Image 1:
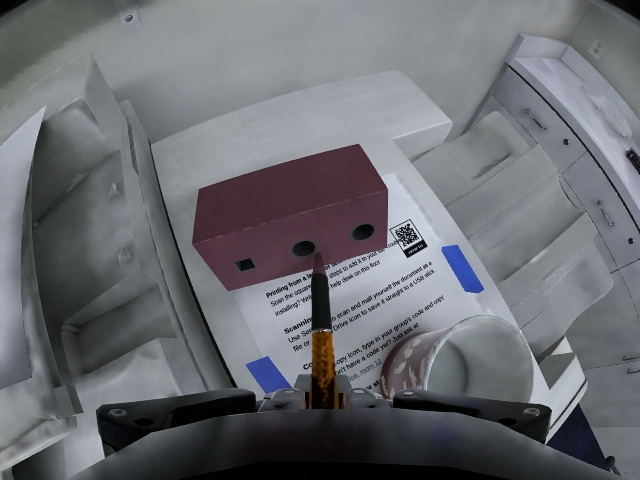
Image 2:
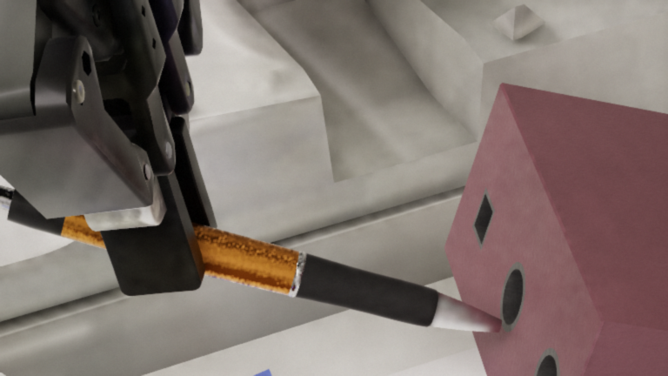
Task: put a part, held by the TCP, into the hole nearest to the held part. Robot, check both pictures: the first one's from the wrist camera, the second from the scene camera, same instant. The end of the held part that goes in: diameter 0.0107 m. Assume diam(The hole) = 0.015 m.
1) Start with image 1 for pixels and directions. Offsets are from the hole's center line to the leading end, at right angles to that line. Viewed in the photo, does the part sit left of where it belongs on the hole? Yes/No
No
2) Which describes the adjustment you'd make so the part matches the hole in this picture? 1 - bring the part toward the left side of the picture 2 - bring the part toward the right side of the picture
1
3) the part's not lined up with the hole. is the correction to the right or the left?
to the left
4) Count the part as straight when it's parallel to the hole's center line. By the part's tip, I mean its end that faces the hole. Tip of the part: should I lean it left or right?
Left.
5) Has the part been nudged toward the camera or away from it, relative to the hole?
Away from it
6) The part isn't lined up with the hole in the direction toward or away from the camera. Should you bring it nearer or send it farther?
Nearer
